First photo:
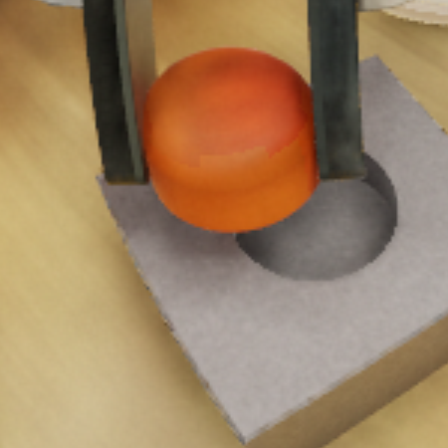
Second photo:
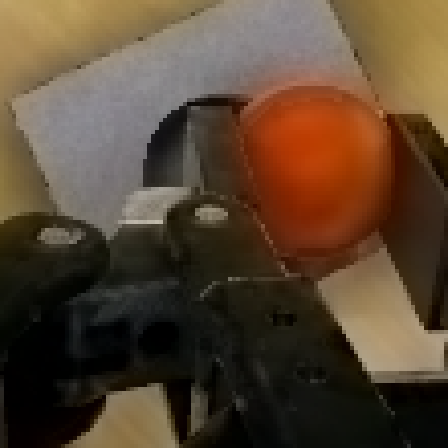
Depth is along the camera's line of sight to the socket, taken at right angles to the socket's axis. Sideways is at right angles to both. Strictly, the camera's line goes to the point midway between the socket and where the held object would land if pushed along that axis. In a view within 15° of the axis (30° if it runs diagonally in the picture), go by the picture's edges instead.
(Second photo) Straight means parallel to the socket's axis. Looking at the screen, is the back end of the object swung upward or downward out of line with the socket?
downward
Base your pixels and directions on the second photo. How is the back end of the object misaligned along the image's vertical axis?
Tilted down
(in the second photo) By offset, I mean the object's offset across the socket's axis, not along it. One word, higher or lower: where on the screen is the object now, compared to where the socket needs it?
higher
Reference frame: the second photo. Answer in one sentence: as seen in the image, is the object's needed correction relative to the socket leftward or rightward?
Its needed correction is leftward.
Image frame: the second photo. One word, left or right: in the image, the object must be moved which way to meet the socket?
left
